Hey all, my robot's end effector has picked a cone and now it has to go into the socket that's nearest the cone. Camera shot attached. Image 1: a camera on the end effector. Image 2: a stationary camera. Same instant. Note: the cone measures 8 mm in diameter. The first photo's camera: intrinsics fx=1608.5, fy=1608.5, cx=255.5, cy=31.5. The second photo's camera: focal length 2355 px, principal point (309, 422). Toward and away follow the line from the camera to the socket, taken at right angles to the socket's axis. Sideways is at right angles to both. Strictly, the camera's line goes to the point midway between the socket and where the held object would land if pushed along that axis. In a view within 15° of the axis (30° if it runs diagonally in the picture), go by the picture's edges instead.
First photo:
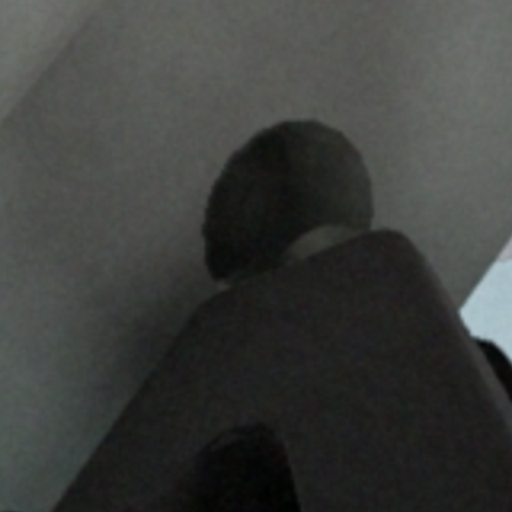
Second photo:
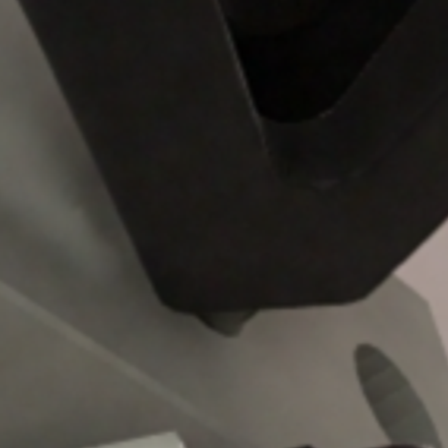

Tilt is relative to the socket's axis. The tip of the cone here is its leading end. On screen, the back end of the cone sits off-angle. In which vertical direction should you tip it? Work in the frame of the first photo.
Up
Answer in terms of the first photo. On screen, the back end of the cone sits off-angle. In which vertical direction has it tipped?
Down
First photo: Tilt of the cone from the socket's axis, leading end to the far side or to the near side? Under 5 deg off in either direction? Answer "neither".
neither
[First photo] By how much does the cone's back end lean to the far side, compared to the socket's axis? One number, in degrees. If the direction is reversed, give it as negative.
-3
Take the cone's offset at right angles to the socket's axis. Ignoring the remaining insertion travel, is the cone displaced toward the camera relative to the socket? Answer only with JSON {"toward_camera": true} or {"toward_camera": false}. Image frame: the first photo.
{"toward_camera": false}
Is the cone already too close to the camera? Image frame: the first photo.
No
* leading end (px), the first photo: (322, 282)
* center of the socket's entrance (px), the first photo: (290, 220)
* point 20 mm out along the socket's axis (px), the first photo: (504, 305)
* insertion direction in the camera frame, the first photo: [-0.54, -0.13, 0.83]
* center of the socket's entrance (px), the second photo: (189, 259)
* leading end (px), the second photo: (201, 285)
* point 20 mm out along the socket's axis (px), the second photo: (420, 111)
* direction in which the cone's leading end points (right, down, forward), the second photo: [-0.69, 0.54, 0.47]
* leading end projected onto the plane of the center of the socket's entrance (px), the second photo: (189, 293)
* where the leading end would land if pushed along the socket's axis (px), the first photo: (312, 278)
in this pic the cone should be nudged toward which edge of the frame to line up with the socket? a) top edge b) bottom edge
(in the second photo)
a
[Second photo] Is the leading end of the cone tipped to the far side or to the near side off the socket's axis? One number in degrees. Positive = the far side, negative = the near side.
8
